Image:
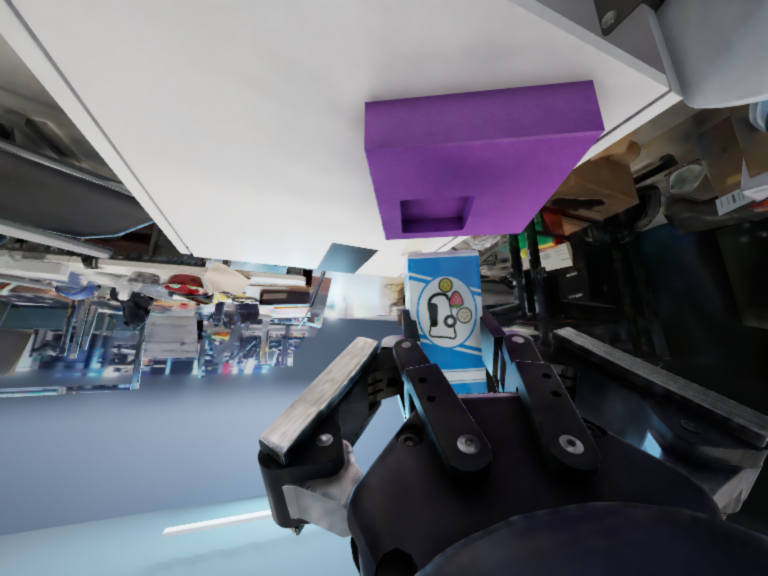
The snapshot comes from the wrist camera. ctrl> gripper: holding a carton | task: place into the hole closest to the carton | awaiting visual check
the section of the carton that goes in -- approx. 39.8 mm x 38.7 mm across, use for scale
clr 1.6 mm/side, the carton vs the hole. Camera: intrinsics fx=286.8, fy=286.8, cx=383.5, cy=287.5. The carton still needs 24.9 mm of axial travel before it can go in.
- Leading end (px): (436, 255)
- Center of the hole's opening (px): (434, 216)
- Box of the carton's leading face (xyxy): [402, 248, 479, 259]
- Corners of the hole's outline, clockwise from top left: (398, 200), (476, 195), (463, 230), (402, 233)
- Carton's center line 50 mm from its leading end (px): (441, 338)
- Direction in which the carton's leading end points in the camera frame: [-0.06, -1.00, -0.01]
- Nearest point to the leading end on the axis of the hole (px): (436, 254)
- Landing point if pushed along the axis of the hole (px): (434, 217)
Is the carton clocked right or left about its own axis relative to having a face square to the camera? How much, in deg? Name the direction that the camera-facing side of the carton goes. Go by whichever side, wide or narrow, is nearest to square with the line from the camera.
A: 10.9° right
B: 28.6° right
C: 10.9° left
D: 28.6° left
A
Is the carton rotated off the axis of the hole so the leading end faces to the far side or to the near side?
Near side
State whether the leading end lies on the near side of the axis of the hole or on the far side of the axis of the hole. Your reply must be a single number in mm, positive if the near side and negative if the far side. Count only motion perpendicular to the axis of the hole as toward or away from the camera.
0
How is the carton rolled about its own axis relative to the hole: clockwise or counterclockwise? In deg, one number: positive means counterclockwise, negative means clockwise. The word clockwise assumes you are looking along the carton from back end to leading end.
-5.5
